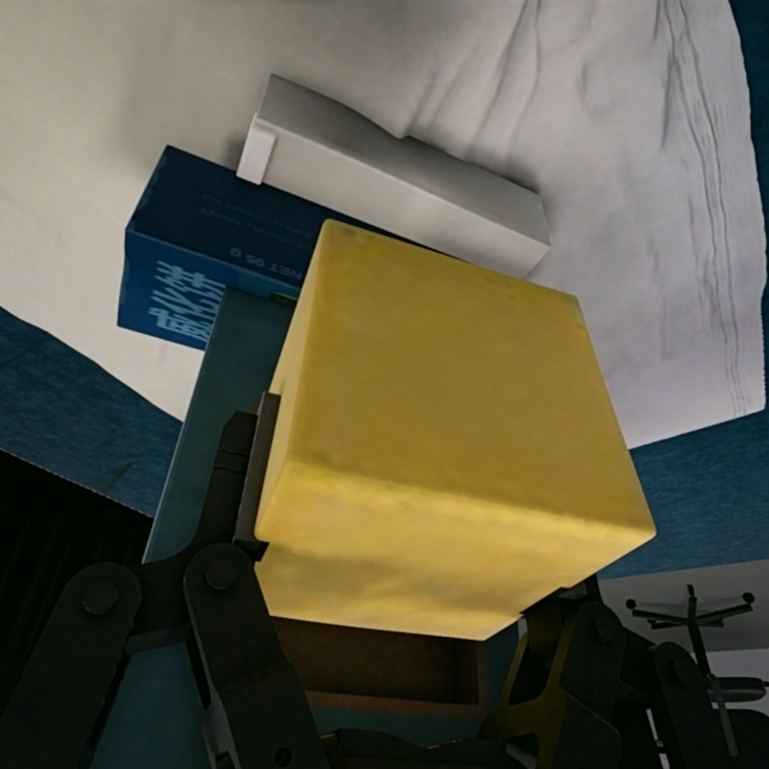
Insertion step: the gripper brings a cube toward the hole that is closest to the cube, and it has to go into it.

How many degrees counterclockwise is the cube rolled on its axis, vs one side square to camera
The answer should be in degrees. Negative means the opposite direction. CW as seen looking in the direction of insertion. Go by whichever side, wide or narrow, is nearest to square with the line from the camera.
28.0
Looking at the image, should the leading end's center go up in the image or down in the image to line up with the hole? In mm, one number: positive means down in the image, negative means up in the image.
10.9
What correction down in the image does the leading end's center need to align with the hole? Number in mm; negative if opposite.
10.9
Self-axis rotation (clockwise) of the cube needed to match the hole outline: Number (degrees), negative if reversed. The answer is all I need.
-0.4
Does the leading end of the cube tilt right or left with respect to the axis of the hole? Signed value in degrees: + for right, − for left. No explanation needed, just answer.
5.2
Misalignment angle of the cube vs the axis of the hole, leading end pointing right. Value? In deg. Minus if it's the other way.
5.2
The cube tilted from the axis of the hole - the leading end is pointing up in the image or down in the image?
Down
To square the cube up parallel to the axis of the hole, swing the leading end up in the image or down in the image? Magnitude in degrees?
5.6° up
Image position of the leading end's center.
(366, 508)
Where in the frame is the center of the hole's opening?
(363, 552)
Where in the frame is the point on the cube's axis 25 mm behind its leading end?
(395, 465)
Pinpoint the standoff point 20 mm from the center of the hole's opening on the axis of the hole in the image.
(392, 530)
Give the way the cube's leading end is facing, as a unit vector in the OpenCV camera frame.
[-0.33, 0.62, 0.71]
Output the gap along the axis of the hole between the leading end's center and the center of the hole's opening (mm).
7.1
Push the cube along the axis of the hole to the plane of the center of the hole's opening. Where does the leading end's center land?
(357, 516)
